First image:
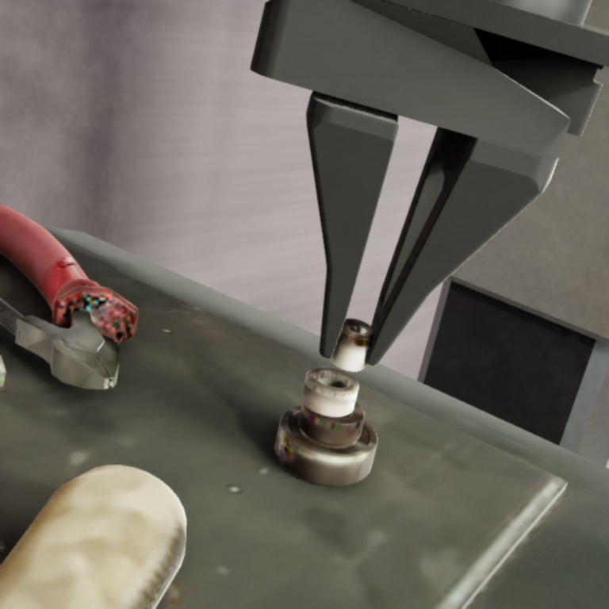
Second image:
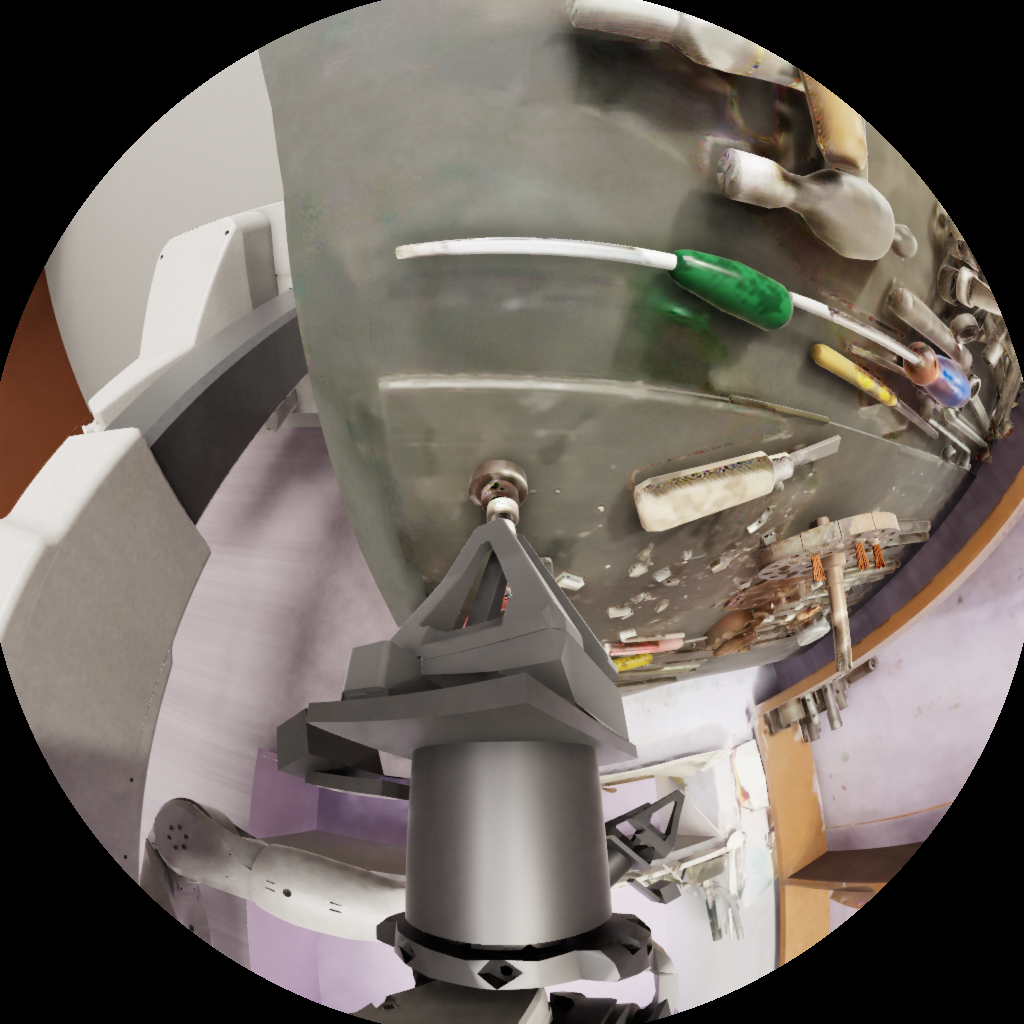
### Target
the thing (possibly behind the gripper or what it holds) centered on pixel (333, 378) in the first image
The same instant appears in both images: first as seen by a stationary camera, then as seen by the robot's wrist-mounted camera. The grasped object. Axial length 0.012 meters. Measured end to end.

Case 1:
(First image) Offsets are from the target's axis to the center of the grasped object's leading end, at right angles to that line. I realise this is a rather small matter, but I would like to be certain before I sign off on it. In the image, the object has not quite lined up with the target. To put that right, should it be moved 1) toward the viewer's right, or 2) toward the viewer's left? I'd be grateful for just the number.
2
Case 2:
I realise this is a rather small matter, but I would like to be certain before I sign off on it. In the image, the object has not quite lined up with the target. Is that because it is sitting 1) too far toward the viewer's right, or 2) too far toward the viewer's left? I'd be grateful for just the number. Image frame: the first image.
1
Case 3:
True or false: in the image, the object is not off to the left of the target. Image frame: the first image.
True
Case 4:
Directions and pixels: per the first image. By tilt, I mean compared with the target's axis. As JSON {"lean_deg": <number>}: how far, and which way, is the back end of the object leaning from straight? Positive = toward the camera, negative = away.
{"lean_deg": 6}
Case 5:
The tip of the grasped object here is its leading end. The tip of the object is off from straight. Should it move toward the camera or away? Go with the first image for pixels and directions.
toward
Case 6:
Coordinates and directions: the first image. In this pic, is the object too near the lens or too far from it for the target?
Too near
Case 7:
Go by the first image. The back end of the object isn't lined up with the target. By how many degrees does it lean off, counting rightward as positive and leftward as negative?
+5°
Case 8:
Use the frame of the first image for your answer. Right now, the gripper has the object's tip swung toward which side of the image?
Left
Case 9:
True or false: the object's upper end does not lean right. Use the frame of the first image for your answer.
false
